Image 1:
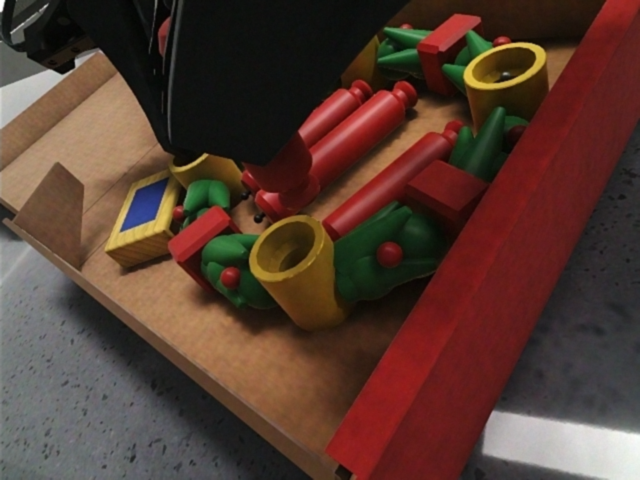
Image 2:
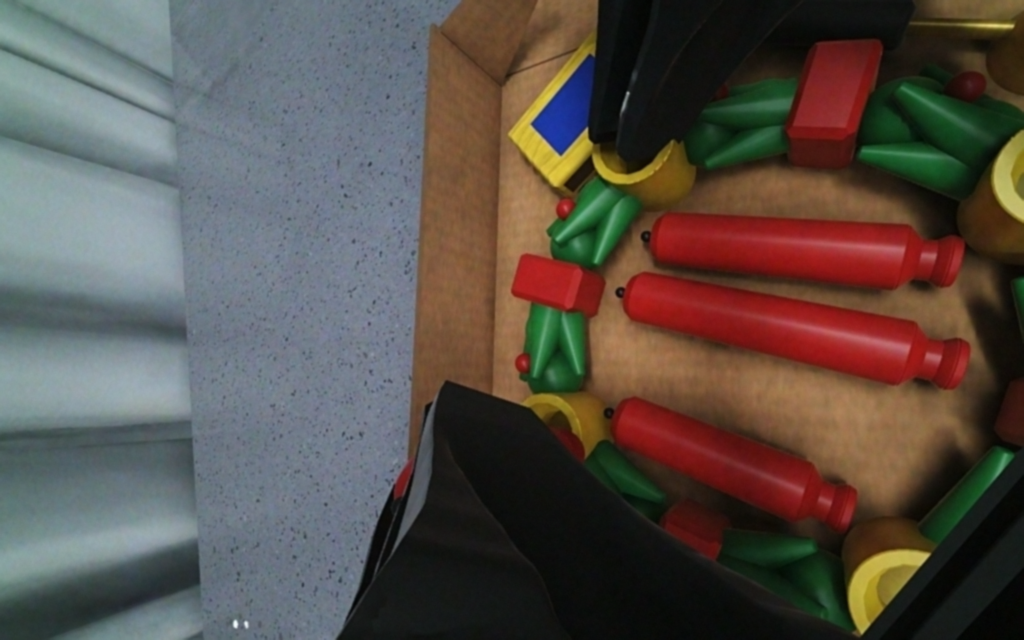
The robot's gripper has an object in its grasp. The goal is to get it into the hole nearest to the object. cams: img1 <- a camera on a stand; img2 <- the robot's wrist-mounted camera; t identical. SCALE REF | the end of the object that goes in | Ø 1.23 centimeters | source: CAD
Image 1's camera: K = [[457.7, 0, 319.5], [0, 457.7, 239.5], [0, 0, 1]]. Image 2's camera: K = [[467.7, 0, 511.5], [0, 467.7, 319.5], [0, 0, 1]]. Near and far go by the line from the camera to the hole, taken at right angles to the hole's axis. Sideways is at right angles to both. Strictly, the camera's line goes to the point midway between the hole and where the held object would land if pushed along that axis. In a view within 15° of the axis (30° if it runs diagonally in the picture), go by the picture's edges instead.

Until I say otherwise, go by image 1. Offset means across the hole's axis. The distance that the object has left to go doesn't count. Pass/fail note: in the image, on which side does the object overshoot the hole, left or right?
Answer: Right

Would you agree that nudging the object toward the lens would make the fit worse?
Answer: No

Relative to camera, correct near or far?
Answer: Near

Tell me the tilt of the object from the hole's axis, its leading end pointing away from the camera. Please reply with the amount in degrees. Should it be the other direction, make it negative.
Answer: 3.0

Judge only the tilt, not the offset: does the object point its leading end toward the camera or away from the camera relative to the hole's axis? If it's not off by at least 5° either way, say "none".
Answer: none
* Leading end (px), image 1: (301, 195)
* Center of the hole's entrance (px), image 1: (285, 246)
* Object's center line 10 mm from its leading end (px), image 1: (285, 169)
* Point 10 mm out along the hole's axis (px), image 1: (268, 223)
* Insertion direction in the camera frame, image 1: [0.41, 0.63, 0.66]
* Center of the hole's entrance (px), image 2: (543, 434)
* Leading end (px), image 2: (566, 451)
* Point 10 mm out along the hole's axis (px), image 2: (526, 438)
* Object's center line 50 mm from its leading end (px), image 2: (429, 497)
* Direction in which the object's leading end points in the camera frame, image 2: [0.58, 0.07, 0.81]
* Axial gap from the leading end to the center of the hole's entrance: 9 mm
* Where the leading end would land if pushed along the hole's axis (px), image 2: (581, 447)
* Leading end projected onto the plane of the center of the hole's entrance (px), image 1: (315, 217)
